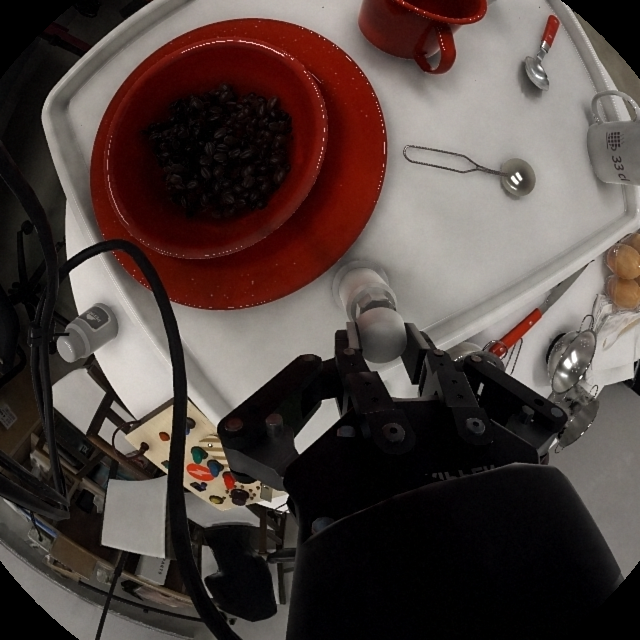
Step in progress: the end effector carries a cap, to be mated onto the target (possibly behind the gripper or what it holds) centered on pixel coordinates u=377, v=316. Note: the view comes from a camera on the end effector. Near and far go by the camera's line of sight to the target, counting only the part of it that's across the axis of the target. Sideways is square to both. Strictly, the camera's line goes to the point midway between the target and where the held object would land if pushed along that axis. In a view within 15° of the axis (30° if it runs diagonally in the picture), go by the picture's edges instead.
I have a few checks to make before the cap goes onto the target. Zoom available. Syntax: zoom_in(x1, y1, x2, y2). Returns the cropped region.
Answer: zoom_in(330, 280, 430, 380)
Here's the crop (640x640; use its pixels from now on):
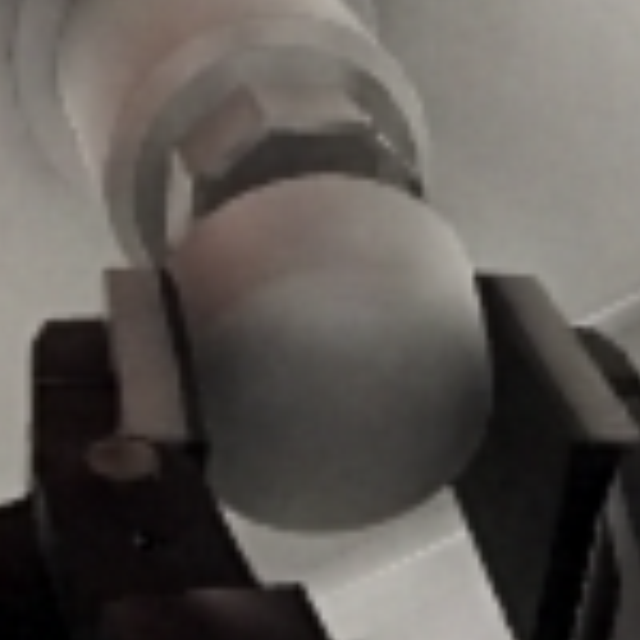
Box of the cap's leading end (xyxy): [148, 176, 476, 451]
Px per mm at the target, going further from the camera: 8.8
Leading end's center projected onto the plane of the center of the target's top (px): (283, 265)
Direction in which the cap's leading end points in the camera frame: [0.04, -0.53, 0.85]
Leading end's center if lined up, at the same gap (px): (337, 285)
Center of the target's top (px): (305, 232)
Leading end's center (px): (313, 321)
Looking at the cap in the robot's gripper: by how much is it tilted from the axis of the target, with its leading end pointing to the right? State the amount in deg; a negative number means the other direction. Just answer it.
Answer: +8.6
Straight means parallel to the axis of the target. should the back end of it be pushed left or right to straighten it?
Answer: right
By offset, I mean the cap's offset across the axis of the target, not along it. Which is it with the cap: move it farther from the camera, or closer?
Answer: Move it closer to the camera, 2.1 mm.
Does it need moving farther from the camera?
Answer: No.
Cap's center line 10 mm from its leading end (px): (328, 382)
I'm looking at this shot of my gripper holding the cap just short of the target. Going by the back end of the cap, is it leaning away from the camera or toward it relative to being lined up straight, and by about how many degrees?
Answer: Away from the camera, 5.7°
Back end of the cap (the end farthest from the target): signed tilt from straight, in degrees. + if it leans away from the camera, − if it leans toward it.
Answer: 5.7°
